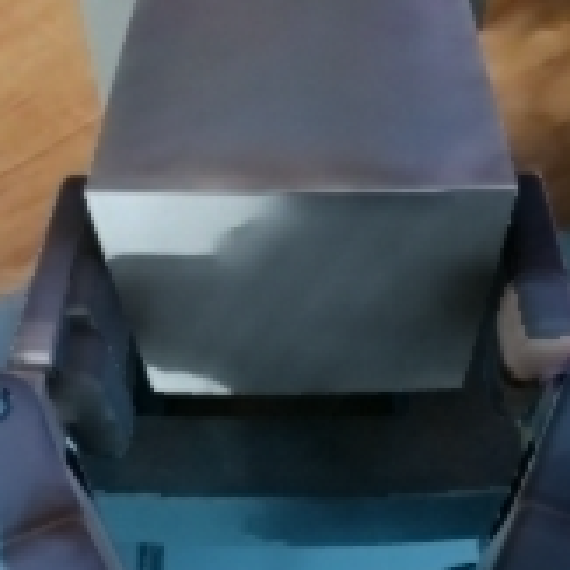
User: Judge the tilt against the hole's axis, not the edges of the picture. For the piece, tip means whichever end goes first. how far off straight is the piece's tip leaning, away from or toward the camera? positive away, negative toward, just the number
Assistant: -1.7°

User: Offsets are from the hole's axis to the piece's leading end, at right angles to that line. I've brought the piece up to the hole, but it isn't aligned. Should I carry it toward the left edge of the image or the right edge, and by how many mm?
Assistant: The left edge, 8.2 mm

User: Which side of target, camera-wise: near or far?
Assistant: Near.

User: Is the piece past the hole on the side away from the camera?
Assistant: No

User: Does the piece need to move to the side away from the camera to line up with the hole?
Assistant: Yes
